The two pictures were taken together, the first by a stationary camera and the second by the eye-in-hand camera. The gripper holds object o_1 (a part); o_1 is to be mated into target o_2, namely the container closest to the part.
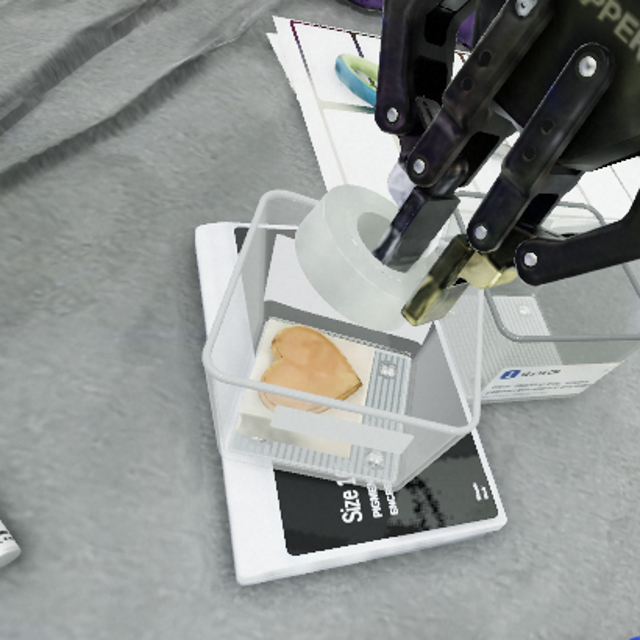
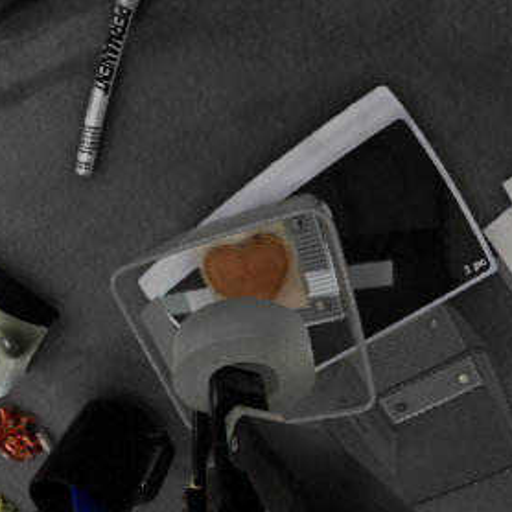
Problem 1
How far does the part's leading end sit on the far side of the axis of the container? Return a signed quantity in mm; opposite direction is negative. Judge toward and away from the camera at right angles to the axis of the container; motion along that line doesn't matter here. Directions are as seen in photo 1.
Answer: 1.9

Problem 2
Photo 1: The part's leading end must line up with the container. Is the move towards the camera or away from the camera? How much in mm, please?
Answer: towards, 1.9 mm

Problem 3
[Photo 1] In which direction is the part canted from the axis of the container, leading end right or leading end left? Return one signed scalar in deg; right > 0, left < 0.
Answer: -20

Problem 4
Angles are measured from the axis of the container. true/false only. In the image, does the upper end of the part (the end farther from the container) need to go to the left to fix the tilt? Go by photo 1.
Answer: true

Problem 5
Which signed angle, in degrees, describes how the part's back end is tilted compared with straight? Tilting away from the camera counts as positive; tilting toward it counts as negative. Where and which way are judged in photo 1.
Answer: +9°

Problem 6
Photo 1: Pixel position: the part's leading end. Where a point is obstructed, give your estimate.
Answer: (357, 272)

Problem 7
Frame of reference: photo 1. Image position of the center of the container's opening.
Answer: (366, 301)

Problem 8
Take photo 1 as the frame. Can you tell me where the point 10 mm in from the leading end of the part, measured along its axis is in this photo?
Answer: (373, 256)

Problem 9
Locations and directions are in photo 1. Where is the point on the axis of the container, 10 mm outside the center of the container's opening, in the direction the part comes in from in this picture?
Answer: (372, 285)

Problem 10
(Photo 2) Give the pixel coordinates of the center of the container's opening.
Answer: (246, 343)

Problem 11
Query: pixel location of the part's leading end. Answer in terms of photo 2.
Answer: (241, 344)

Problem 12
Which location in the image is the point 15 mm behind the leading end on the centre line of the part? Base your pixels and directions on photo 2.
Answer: (243, 375)

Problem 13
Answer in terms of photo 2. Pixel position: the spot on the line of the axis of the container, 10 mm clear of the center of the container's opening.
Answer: (242, 356)

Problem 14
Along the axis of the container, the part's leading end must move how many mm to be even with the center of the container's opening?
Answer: 11.8 mm

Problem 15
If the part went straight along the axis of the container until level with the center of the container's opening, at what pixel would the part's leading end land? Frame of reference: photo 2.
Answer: (246, 329)

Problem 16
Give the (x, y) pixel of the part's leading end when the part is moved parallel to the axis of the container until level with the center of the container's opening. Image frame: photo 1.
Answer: (350, 292)
